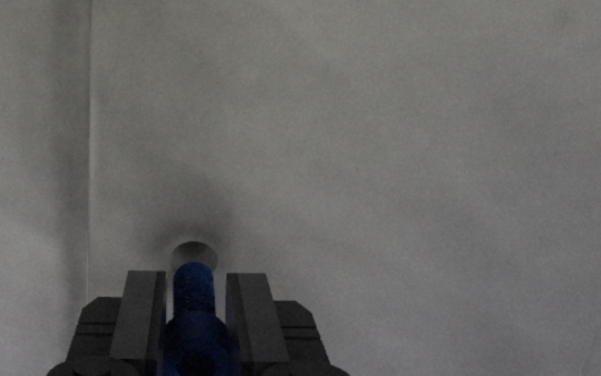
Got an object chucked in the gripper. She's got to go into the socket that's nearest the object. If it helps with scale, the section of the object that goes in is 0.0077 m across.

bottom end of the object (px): [193, 278]
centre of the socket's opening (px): [193, 261]
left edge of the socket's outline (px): [170, 261]
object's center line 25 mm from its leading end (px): [196, 362]
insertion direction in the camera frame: [-0.01, -0.47, 0.88]
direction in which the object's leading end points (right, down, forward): [-0.02, -0.39, 0.92]
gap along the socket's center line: 1 mm
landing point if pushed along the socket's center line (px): [193, 274]
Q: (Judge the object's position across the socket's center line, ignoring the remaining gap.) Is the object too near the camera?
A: No
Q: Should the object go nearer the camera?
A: Yes
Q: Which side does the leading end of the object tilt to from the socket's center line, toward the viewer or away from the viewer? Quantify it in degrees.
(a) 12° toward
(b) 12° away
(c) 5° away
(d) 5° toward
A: c
